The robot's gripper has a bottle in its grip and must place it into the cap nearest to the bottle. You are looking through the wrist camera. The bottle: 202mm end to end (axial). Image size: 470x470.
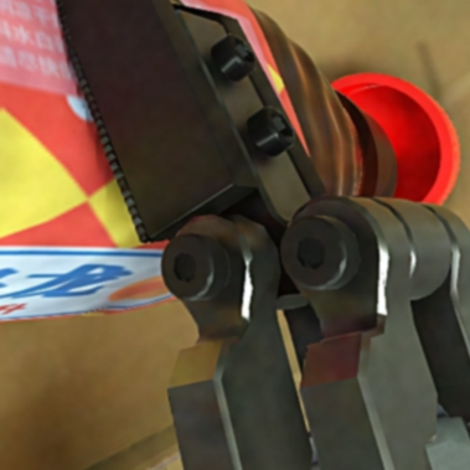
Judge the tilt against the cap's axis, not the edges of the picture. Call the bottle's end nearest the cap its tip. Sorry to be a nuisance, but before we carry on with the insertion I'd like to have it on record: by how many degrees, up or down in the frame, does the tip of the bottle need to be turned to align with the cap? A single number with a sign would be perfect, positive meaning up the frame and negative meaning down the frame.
+4°

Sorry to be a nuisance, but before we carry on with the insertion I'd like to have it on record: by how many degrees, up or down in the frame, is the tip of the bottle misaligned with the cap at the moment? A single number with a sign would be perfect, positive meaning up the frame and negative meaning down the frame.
-4°

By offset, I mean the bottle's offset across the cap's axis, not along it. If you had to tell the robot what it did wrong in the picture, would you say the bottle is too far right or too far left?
I'd say it's too far left.

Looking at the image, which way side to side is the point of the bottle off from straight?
Right

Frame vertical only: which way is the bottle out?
Toward the bottom

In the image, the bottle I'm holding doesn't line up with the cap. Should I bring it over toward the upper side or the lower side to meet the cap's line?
upper

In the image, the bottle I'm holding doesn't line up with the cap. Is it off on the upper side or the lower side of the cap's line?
lower
